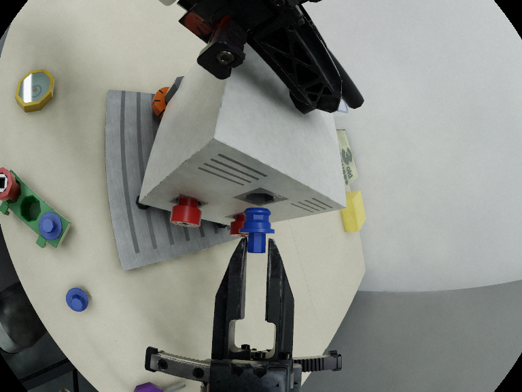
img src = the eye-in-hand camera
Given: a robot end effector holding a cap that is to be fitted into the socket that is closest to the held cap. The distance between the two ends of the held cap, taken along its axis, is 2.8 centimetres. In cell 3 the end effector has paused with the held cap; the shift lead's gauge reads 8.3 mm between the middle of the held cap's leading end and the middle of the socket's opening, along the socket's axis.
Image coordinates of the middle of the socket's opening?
(259, 198)
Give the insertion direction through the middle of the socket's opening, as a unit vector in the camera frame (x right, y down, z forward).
[0.03, -0.94, 0.34]
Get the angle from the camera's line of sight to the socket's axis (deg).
71°
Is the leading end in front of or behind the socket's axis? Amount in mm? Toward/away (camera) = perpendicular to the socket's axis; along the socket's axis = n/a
In front, 2.0 mm
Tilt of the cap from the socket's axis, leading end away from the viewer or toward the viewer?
Toward
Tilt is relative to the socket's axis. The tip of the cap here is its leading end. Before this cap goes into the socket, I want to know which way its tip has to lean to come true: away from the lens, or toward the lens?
Away from the lens
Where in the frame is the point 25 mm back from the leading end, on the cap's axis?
(256, 248)
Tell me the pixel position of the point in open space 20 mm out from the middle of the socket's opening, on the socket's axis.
(258, 227)
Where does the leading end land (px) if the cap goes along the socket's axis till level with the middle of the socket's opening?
(257, 197)
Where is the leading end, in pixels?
(257, 209)
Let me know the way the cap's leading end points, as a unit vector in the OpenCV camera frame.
[0.02, -0.98, 0.21]
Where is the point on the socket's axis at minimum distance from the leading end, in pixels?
(258, 210)
